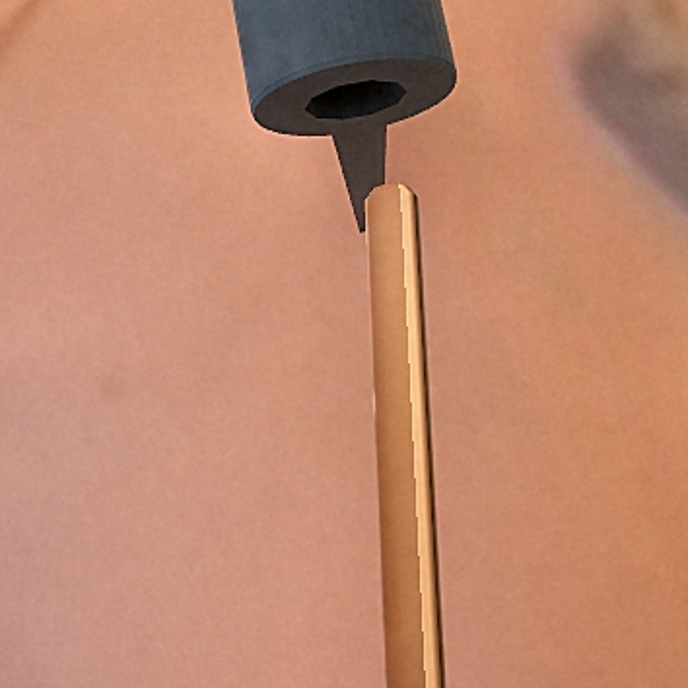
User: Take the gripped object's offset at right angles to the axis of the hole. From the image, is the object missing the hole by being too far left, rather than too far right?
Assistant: No
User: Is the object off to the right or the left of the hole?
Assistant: It's off to the right.
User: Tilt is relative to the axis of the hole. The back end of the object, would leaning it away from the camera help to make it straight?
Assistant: Yes
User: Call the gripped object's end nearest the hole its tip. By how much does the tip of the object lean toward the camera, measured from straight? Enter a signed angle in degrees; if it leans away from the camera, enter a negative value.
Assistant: -7°
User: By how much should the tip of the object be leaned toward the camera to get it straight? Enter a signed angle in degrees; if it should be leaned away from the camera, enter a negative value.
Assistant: 7°
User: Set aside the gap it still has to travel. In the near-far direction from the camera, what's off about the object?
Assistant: It's too far from the camera.
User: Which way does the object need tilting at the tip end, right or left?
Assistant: Left
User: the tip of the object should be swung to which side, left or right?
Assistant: left
